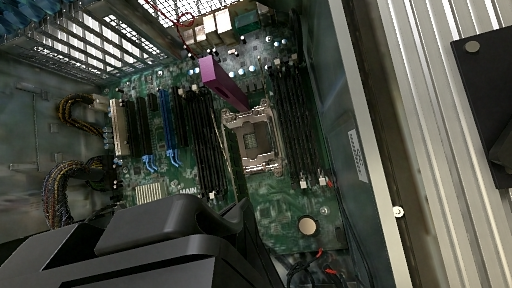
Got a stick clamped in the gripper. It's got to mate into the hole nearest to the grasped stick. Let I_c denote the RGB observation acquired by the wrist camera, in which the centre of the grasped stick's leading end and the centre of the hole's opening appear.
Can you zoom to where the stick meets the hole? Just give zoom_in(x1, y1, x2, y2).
zoom_in(120, 30, 320, 230)
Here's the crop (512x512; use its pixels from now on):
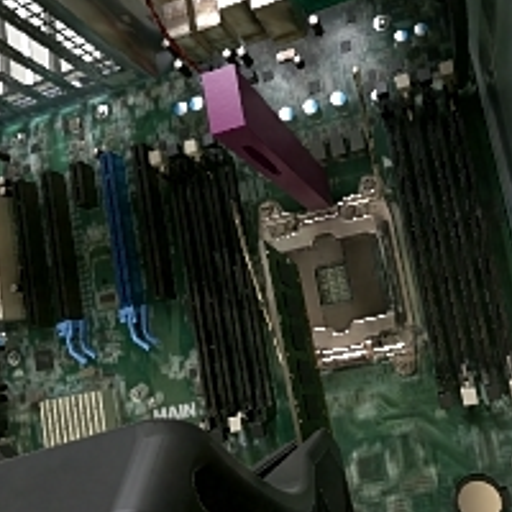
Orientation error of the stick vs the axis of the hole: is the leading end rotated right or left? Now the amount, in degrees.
left, 1 deg
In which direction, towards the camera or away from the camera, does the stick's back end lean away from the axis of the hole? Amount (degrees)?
towards, 10 deg
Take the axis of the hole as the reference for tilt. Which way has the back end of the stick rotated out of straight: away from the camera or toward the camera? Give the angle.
Toward the camera, 10°
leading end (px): [280, 253]
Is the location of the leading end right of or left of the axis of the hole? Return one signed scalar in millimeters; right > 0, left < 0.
0
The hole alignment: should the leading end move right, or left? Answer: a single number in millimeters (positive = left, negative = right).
0
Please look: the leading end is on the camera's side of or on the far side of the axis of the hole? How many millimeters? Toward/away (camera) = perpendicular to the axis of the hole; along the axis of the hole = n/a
Can't tell exactly from this view: probably between 14 mm to the camera's side and 4 mm to the camera's side. A closer look or another angle would help.
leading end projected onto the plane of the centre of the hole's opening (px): [262, 155]
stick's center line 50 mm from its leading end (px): [309, 399]
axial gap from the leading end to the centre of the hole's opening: 36 mm
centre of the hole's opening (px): [263, 161]
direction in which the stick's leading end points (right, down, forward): [-0.22, -0.94, 0.27]
